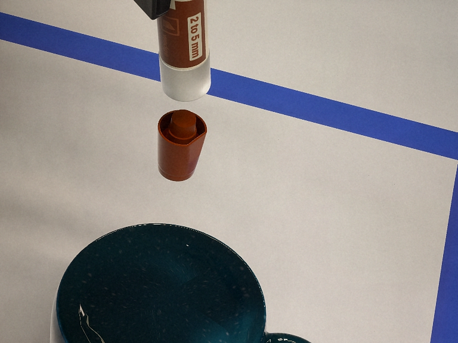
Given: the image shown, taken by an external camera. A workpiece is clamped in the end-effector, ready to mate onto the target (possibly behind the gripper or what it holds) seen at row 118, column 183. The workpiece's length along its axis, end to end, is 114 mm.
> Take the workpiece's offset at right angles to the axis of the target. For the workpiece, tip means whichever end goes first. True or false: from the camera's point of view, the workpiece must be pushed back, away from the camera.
True

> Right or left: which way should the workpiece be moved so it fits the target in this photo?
right

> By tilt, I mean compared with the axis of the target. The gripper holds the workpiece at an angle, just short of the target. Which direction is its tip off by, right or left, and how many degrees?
Right, 8 degrees

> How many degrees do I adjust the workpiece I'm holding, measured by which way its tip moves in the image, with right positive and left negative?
-8°

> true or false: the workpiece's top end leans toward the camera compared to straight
true

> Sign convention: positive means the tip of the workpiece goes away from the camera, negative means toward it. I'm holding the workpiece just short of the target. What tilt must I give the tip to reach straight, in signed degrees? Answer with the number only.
-4

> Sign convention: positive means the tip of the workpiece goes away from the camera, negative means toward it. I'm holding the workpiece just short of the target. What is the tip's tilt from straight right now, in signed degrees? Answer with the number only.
4
